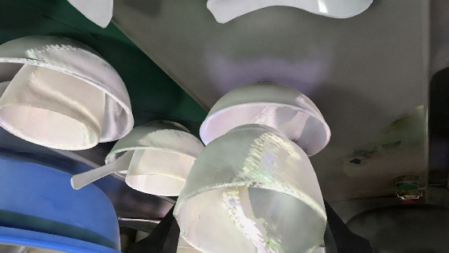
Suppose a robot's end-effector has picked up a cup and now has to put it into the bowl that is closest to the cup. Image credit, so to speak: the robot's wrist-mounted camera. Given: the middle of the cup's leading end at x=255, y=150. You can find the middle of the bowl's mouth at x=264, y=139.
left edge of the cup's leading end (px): x=218, y=148
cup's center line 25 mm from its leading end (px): x=252, y=186
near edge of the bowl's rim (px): x=265, y=106
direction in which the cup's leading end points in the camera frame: [0.08, -0.71, 0.70]
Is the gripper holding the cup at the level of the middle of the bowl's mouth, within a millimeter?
no
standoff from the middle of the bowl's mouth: 24.5 mm
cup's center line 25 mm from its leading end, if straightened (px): x=253, y=193
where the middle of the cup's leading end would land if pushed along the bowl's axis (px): x=256, y=113
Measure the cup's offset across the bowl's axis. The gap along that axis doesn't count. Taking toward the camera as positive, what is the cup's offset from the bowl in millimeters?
34.3 mm
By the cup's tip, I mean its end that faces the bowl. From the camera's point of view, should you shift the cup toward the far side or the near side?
The far side
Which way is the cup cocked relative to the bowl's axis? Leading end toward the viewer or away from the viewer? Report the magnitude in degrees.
away, 18°
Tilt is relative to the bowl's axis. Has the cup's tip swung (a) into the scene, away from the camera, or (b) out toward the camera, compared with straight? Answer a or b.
a
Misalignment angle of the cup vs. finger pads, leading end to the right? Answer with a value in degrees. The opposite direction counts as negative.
4
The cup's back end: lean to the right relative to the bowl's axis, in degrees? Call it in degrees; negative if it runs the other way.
-2
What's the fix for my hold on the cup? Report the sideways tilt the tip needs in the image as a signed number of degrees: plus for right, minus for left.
-2°
